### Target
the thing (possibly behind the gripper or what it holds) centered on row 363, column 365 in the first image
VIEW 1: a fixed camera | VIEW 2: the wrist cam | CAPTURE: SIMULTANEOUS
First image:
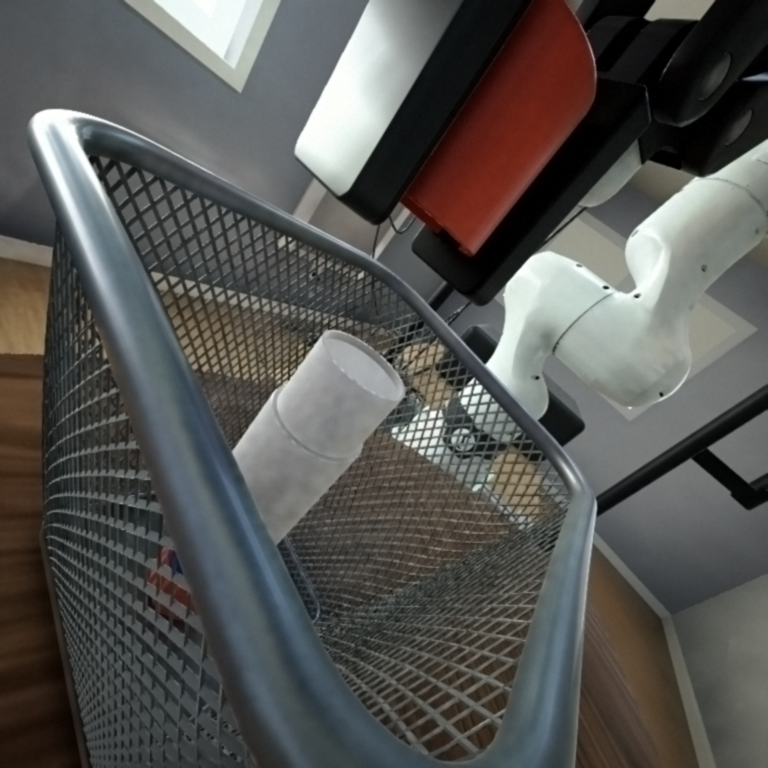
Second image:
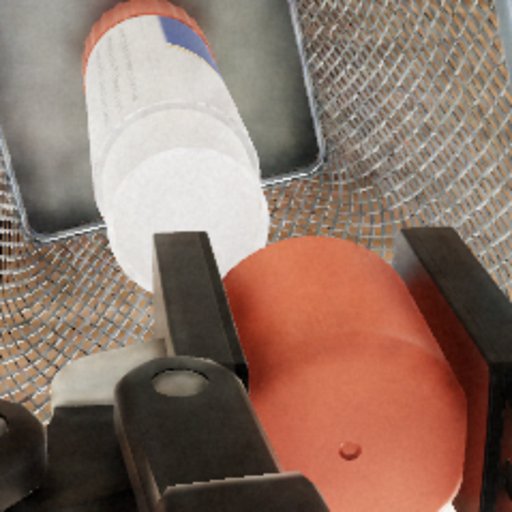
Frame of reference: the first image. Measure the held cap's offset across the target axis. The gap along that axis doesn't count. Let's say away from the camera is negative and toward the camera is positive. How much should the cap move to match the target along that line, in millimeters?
-5.2 mm
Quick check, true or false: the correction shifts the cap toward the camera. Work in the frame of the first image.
False
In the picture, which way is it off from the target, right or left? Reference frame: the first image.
left
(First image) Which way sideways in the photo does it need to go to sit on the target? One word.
right
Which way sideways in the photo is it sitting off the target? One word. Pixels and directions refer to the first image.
left
